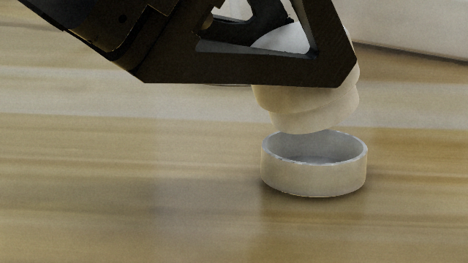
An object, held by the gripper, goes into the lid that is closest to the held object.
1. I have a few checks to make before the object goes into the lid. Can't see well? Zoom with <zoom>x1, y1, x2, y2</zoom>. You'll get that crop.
<zoom>220, 0, 440, 220</zoom>
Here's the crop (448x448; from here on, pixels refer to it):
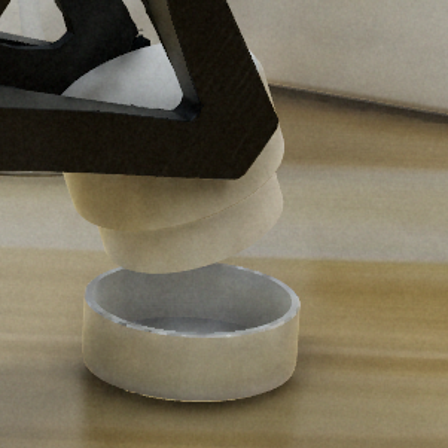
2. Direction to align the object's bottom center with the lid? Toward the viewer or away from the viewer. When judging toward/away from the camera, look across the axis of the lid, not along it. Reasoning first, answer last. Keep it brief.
Bottom at [193, 222], lid at [192, 296]
Gap along the axis ≈ 10.1 mm
Pushed straight in, it lands at [190, 283]
Its miss has a component of 13.1 px away from the viewer
Scale that way ≈ 2.23 px/mm
Offset = 13.1 / 2.23 = 5.9 mm
Final answer: Toward
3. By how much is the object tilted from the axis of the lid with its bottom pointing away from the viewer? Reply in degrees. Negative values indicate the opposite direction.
+10
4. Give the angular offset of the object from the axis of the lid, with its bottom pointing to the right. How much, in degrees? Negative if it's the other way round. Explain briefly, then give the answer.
Bottom at [193, 222]
20 mm back along its center line: [160, 112]
If it were straight, that would be at [199, 100]
The difference has a component of 39.0 px to the left
At about 6.51 px/mm, that's 39.0 / 6.51 = 6.0 mm
Its back end leans asin(6.0 / 20) = 17° that way, so its bottom points to the right
Final answer: +17
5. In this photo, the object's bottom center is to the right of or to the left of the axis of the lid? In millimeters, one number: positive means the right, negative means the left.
-0.4
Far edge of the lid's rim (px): [193, 262]
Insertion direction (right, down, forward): [-0.03, 0.94, 0.34]
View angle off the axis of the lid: 69°
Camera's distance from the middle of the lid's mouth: 55.1 cm
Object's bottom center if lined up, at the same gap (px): [195, 235]
